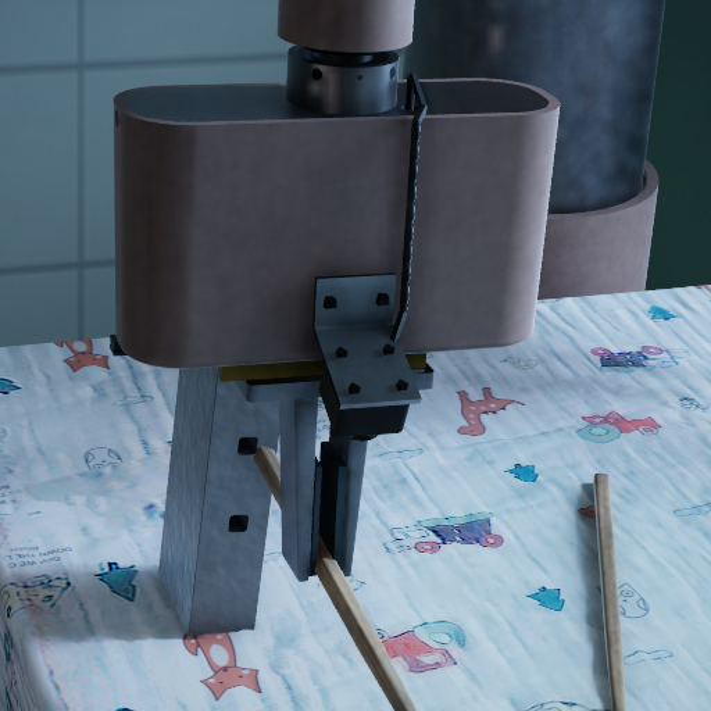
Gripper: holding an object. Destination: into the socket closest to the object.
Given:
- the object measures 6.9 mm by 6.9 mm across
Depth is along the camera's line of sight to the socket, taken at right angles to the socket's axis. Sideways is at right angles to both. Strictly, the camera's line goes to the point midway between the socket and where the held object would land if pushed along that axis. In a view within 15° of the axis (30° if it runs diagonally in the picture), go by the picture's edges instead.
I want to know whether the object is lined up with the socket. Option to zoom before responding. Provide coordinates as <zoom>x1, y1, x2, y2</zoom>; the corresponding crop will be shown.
<zoom>200, 390, 340, 530</zoom>
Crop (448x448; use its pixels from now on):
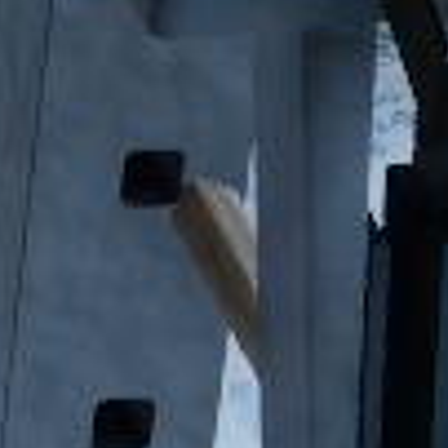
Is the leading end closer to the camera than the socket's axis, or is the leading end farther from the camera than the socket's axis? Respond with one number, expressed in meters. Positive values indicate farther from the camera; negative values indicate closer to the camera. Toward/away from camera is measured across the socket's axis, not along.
-0.0008
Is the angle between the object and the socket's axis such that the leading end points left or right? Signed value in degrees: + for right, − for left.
+1.1
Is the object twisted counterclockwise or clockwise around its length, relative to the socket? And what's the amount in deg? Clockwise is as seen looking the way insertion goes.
15.4 deg clockwise
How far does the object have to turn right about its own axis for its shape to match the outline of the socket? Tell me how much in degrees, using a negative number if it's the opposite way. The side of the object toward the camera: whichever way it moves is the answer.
-15.4
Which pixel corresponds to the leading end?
(198, 198)
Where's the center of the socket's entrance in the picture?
(152, 178)
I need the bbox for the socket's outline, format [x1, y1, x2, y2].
[118, 148, 187, 208]
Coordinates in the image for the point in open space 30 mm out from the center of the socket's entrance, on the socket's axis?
(222, 296)
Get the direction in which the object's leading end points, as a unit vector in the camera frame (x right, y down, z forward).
[-0.30, -0.43, 0.85]
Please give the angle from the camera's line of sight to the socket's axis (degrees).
32.8
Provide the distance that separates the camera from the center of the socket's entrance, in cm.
80.8 cm
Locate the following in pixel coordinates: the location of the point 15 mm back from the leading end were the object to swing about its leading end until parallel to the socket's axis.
(234, 257)
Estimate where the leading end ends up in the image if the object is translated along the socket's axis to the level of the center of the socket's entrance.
(174, 158)
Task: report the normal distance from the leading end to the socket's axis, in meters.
0.0036
